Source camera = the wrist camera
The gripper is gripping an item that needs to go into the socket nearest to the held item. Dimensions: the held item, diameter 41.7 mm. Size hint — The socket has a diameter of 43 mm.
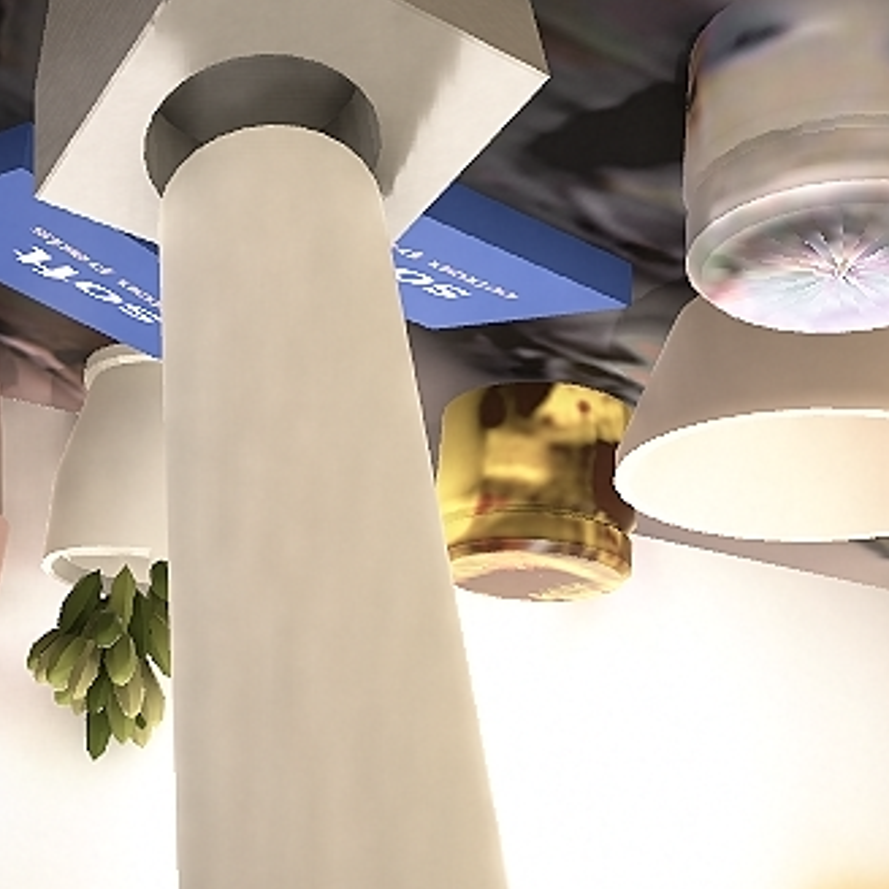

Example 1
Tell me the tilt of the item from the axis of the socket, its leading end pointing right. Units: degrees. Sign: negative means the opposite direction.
0

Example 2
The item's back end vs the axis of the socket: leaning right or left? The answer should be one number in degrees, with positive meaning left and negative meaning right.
0

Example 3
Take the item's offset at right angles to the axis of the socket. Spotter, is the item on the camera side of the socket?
No

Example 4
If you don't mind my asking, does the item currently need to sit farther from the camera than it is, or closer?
closer

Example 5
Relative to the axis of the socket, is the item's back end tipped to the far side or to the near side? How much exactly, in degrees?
Near side, 8 degrees

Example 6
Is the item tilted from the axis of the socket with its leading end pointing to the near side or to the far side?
Far side

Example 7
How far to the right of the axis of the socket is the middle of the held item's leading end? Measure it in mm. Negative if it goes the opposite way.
0

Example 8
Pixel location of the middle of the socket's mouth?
(263, 151)

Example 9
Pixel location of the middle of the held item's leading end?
(271, 221)

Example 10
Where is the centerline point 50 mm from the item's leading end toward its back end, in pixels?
(291, 410)

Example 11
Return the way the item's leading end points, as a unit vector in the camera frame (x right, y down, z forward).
[-0.09, -0.76, 0.64]

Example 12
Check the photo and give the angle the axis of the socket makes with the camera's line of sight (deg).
43 degrees

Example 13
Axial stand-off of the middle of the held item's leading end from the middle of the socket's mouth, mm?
5 mm

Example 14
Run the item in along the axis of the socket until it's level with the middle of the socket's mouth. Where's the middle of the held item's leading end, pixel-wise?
(269, 201)

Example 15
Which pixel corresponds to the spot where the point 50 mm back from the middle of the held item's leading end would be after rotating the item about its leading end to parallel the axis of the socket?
(295, 437)
